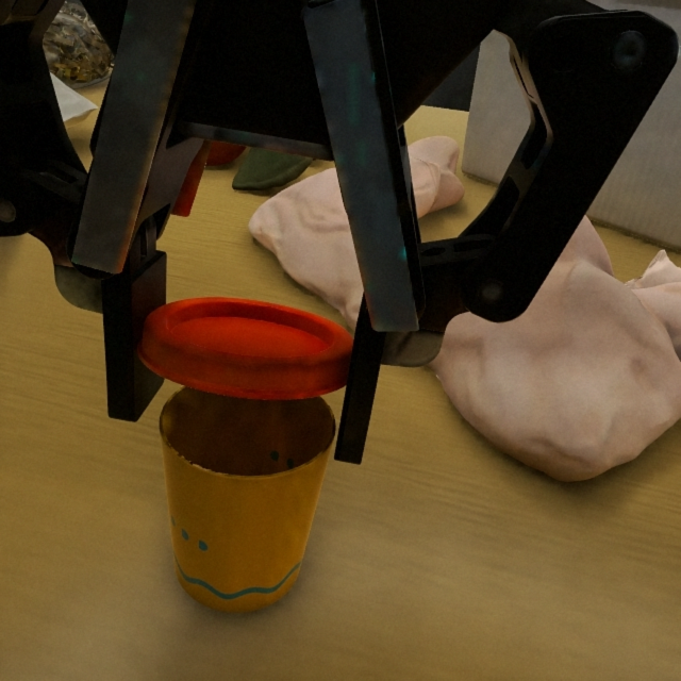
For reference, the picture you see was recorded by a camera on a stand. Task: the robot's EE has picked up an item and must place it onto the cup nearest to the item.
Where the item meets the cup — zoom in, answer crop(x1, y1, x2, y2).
crop(90, 220, 410, 540)
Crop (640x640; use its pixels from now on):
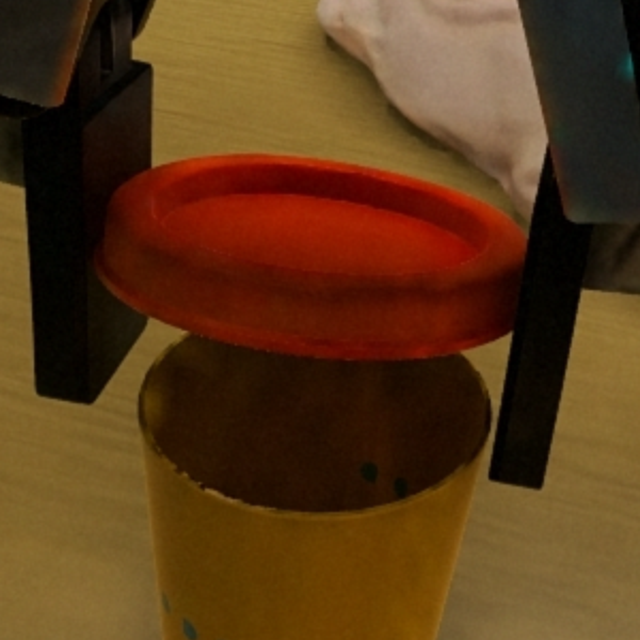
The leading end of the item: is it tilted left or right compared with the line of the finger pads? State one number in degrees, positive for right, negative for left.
+2
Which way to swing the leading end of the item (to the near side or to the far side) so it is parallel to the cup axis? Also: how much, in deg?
Far side, 12 deg
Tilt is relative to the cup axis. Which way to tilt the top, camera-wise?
Toward the camera.
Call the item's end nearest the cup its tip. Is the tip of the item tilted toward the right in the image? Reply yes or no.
no
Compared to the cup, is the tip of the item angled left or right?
Left.
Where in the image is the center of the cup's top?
(316, 396)
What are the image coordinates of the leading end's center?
(318, 273)
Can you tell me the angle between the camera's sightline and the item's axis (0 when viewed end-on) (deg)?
70 deg
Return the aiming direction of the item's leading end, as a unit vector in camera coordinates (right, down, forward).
[-0.13, 0.94, 0.31]
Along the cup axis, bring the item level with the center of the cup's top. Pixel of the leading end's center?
(316, 398)
